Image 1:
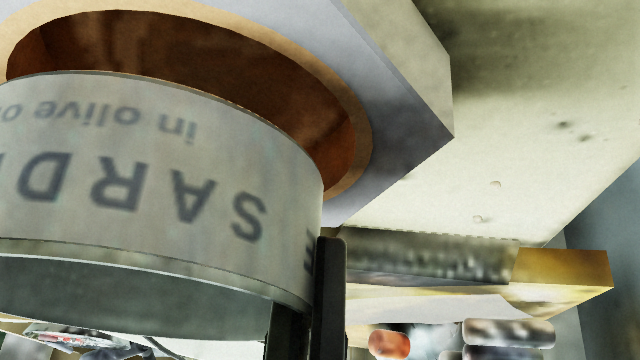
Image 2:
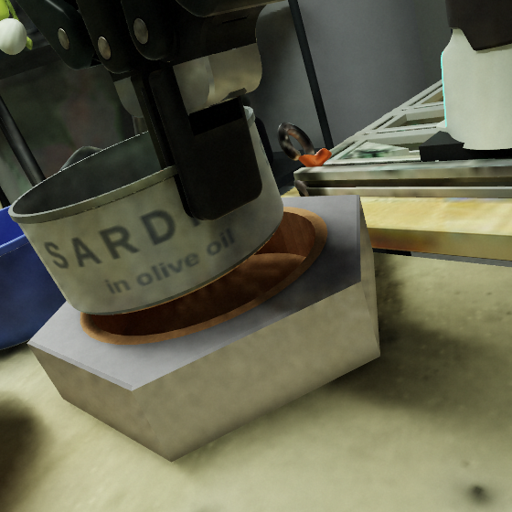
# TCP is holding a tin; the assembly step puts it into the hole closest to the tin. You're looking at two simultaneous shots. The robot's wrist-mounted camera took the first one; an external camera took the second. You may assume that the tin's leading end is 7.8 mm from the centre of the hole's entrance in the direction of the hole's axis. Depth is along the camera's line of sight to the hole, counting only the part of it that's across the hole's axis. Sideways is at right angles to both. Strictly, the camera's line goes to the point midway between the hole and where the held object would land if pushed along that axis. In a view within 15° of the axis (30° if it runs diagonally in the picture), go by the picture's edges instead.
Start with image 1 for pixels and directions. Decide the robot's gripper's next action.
Shift the tin 4.7 mm right and 5.6 mm towards the camera. Then slide it straight in.
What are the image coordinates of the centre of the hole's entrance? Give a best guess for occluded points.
(192, 139)
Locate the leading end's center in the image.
(163, 171)
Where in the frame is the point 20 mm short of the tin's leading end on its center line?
(145, 247)
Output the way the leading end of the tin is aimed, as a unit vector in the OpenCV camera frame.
[0.07, -0.90, 0.44]
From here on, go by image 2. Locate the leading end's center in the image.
(176, 247)
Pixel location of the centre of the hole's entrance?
(201, 263)
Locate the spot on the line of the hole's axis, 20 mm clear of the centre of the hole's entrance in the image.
(180, 212)
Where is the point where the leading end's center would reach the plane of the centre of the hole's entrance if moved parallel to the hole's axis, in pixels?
(184, 266)
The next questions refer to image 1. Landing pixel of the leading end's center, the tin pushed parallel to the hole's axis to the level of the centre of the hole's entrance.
(170, 145)
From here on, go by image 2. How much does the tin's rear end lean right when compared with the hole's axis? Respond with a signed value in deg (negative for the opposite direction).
-1
